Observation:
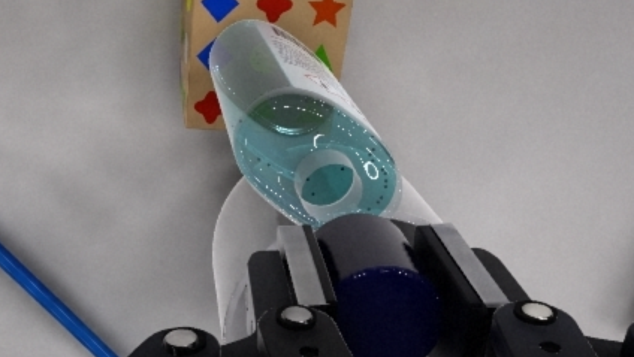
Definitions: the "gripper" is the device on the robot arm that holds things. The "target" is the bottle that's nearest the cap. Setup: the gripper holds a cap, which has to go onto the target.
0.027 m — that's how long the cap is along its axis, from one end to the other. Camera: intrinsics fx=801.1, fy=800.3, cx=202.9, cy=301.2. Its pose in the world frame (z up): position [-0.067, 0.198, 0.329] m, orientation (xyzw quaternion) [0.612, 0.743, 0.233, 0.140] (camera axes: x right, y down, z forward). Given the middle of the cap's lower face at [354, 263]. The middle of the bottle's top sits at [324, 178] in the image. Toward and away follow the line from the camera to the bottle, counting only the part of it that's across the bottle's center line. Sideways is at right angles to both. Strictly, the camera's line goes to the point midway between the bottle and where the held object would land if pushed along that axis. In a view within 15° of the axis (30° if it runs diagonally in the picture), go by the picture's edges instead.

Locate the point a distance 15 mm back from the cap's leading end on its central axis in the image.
[368, 297]
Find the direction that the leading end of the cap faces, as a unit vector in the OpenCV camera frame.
[-0.02, -0.49, 0.87]
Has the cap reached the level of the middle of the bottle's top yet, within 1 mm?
No
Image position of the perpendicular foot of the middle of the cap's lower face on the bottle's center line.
[360, 245]
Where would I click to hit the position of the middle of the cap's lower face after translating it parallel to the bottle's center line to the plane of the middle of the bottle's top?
[319, 193]
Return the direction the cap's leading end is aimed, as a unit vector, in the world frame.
[0.02, 0.06, -1.00]
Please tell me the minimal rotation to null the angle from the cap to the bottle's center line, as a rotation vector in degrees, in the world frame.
[-4, 1, 0]
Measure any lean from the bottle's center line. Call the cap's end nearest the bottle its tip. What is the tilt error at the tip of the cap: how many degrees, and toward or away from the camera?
3° away from the camera
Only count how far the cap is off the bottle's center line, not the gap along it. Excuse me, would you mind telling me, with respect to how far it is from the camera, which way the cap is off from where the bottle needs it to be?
Too far from the camera
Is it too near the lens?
No
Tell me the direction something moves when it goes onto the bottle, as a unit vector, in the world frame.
[0.00, 0.00, -1.00]
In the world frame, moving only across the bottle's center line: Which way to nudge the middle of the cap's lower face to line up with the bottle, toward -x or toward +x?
-x
